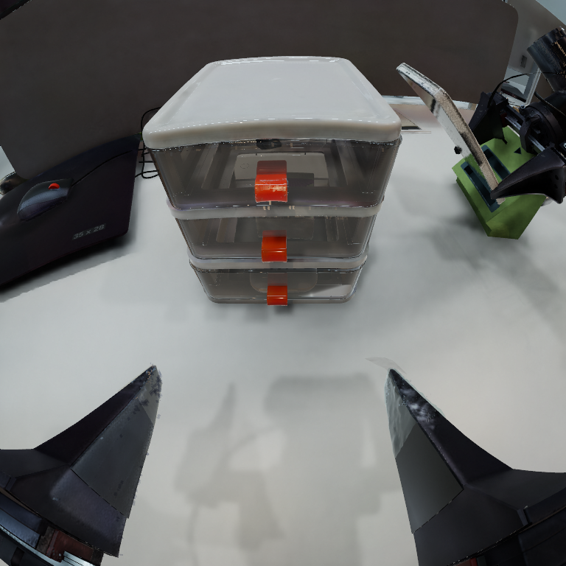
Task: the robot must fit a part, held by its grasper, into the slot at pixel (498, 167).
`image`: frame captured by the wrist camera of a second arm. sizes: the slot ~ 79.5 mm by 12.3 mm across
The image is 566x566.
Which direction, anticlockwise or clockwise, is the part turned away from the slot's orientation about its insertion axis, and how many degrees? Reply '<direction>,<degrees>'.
anticlockwise,2.1
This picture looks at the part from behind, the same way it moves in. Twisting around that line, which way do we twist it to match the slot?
Clockwise.
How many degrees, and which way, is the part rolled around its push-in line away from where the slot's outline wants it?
2.1° counterclockwise.
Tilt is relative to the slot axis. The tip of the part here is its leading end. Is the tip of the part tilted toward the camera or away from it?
away
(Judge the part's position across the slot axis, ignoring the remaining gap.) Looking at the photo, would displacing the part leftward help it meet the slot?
No
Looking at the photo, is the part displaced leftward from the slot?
Yes
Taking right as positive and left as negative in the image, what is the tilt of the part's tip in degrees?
-7.0°
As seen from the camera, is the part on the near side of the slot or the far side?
near
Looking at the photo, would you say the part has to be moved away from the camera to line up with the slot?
Yes
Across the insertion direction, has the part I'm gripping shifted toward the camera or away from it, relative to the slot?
It has shifted toward the camera.
